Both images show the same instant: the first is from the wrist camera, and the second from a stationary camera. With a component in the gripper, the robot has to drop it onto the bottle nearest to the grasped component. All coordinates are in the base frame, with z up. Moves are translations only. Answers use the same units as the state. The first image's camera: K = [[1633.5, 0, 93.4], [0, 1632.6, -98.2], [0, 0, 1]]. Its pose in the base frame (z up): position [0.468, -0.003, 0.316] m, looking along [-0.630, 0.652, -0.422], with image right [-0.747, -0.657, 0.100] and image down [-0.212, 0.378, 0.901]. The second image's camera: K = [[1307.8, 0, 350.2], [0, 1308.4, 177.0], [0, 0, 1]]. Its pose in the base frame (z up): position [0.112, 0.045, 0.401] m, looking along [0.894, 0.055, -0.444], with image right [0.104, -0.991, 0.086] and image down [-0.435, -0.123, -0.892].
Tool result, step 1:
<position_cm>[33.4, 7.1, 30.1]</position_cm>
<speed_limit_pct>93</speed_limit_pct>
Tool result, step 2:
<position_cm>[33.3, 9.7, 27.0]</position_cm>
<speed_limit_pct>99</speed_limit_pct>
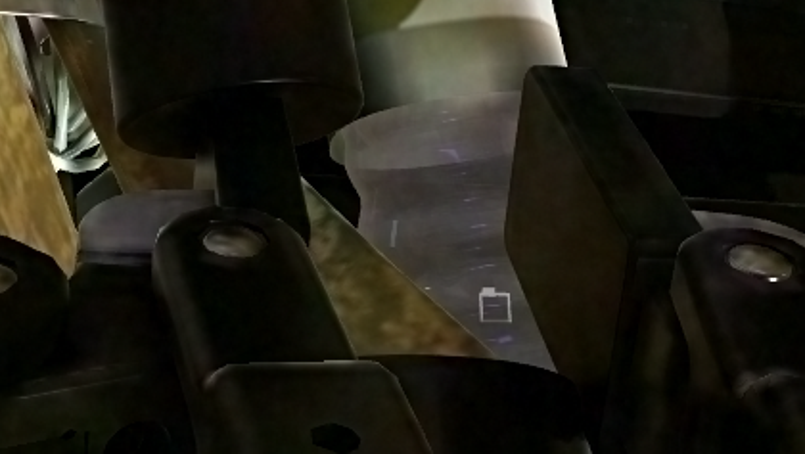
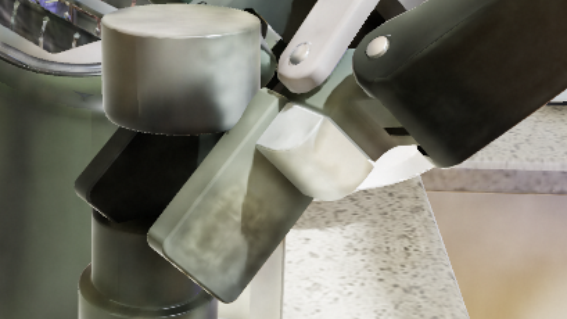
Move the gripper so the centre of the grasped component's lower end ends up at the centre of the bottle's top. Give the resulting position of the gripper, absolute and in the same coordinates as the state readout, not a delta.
[34.3, 10.5, 24.3]
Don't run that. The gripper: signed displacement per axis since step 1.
[-0.1, 2.6, -3.1]
